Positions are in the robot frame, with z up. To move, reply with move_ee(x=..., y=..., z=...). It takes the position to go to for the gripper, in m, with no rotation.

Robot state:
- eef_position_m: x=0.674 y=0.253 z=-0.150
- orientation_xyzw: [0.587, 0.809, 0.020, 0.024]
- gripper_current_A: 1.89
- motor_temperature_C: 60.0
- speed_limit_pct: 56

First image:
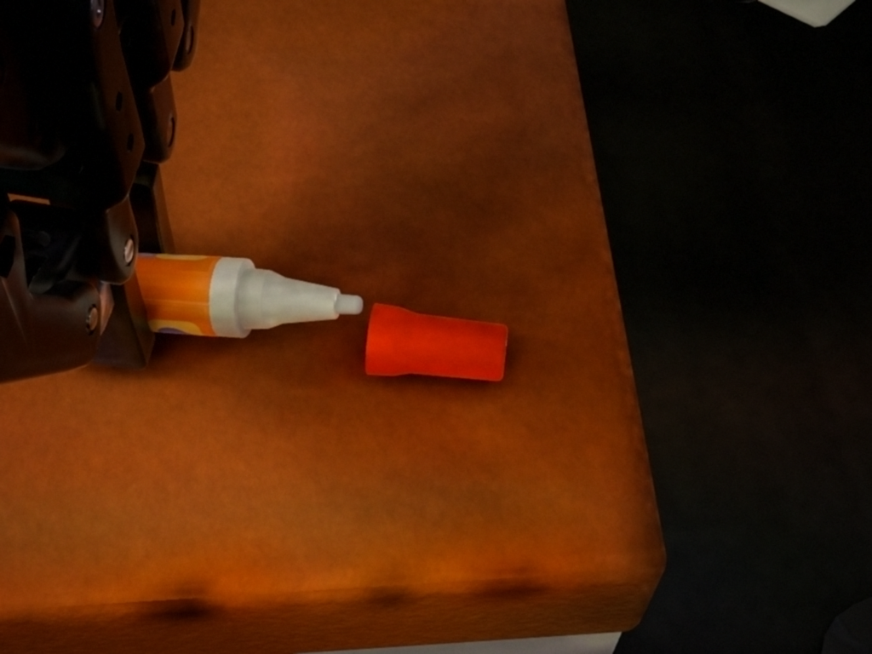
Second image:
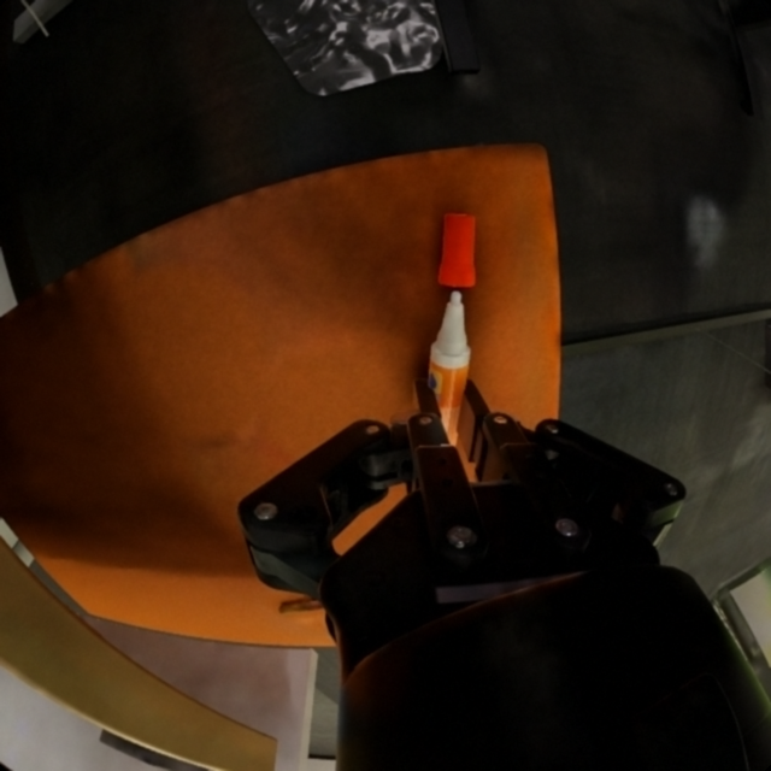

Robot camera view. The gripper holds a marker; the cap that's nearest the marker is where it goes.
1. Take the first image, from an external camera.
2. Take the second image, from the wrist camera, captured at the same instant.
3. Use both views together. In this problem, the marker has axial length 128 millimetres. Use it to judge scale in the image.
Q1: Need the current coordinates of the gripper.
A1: x=0.674 y=0.253 z=-0.150
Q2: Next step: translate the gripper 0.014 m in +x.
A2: move_ee(x=0.688, y=0.253, z=-0.150)
